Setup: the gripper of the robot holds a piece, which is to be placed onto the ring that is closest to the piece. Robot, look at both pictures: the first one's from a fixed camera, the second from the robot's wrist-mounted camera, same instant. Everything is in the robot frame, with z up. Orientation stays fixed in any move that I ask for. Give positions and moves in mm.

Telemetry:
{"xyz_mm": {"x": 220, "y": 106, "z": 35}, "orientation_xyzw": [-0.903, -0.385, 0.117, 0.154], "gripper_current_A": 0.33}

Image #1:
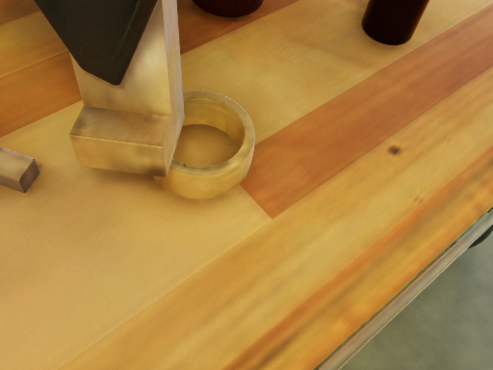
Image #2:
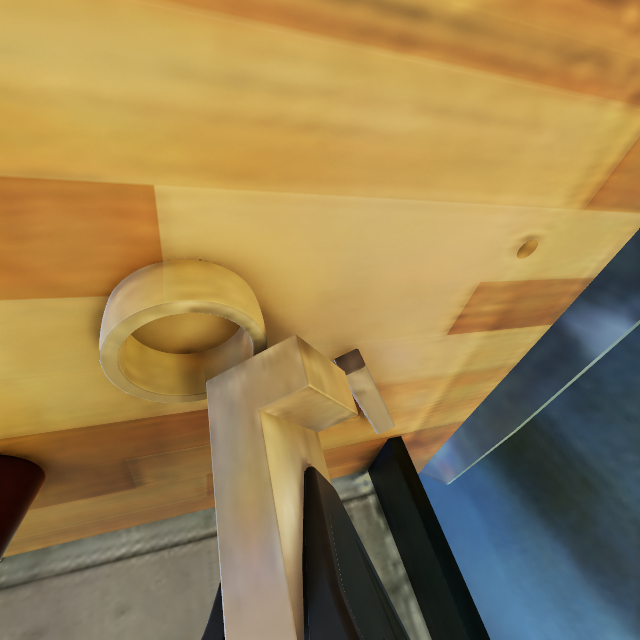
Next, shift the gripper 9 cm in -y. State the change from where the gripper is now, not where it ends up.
{"x": 0, "y": -90, "z": 0}
